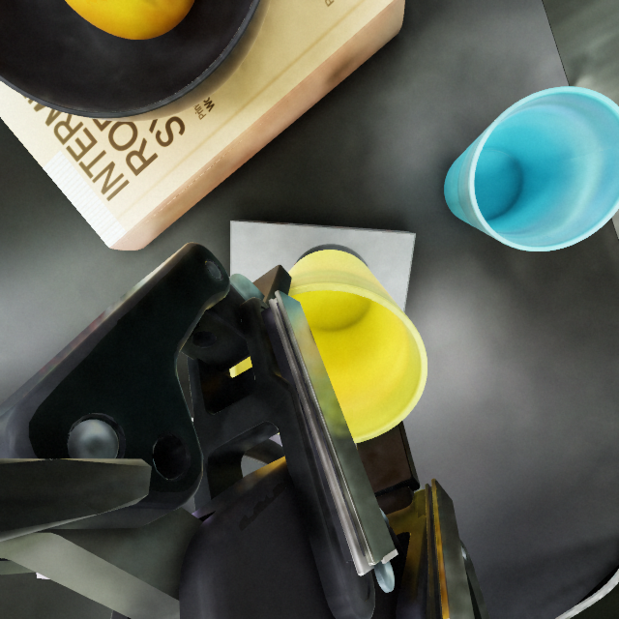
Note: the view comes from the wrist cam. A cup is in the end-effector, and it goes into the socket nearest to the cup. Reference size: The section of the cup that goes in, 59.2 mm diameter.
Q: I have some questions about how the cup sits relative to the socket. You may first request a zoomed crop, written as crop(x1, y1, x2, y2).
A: crop(210, 180, 460, 430)
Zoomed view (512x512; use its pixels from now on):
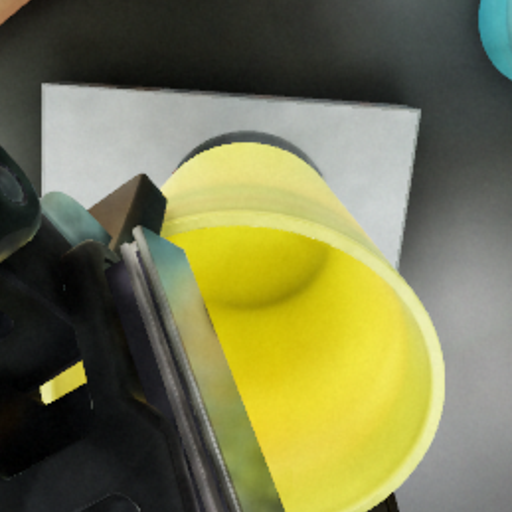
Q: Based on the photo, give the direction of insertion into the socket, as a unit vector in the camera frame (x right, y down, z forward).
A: [0.07, -0.27, 0.96]
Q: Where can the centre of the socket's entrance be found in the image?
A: x=246, y=215
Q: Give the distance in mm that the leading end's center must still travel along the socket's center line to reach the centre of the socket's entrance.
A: Unclear from nearly end-on: roughly 18 to 45 mm. A look from the side would help.
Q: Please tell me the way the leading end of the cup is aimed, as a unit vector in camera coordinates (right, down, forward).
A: [0.06, -0.43, 0.90]
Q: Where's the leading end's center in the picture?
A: x=245, y=229
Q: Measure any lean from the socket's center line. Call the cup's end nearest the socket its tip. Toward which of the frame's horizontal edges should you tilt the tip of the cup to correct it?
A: Toward the bottom edge
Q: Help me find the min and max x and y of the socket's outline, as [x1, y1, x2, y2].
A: [162, 130, 331, 294]
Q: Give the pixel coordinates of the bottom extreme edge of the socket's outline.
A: x=244, y=295
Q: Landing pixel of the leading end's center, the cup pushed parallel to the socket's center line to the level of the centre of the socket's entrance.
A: x=247, y=206
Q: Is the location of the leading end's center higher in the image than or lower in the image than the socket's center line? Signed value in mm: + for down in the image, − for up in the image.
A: -3.1
